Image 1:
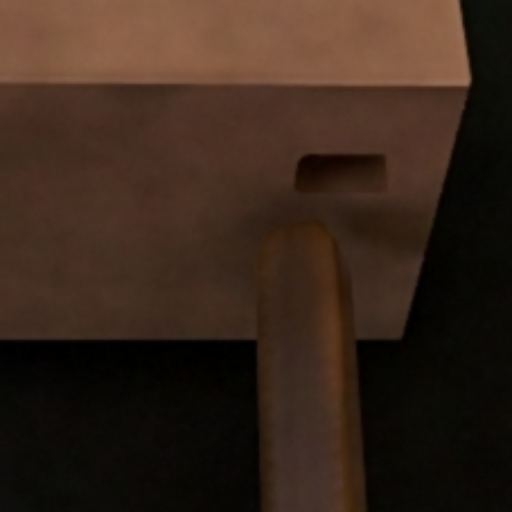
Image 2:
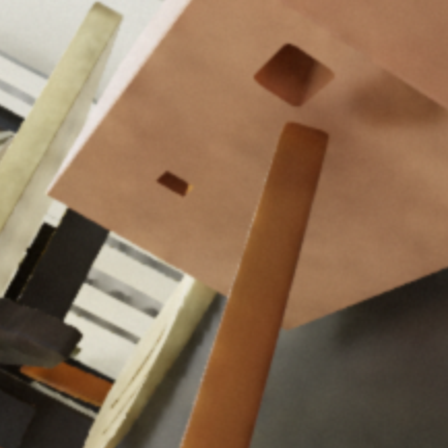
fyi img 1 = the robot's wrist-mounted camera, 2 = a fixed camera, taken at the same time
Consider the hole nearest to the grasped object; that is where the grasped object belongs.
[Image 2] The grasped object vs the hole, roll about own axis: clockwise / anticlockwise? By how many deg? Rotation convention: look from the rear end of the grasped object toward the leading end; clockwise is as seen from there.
23 degrees anticlockwise
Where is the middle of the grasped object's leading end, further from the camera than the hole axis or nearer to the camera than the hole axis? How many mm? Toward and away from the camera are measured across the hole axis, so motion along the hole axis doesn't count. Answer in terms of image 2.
6.6 mm further
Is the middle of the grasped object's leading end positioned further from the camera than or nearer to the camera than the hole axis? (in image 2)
Further
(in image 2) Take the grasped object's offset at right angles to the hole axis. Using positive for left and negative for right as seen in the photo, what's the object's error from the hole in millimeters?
-4.7 mm
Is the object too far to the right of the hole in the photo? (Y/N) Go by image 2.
Y
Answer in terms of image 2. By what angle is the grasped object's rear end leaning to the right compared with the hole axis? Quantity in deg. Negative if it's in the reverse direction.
+5
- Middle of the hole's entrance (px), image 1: [345, 173]
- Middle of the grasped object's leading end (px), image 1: [301, 230]
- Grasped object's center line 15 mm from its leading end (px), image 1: [306, 355]
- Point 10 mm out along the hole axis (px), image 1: [351, 250]
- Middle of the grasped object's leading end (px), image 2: [306, 136]
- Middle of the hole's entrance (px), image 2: [292, 76]
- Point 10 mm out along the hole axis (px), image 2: [268, 135]
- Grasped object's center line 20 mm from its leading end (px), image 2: [270, 269]
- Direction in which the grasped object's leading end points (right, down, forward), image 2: [0.26, -0.79, 0.56]
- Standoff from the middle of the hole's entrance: 3.7 mm
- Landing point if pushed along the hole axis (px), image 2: [314, 115]
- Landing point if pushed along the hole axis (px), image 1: [299, 202]
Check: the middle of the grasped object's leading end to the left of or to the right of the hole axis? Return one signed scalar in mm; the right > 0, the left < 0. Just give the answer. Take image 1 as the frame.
-5.6
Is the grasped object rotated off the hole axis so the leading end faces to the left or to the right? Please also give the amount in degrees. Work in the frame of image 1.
0 degrees
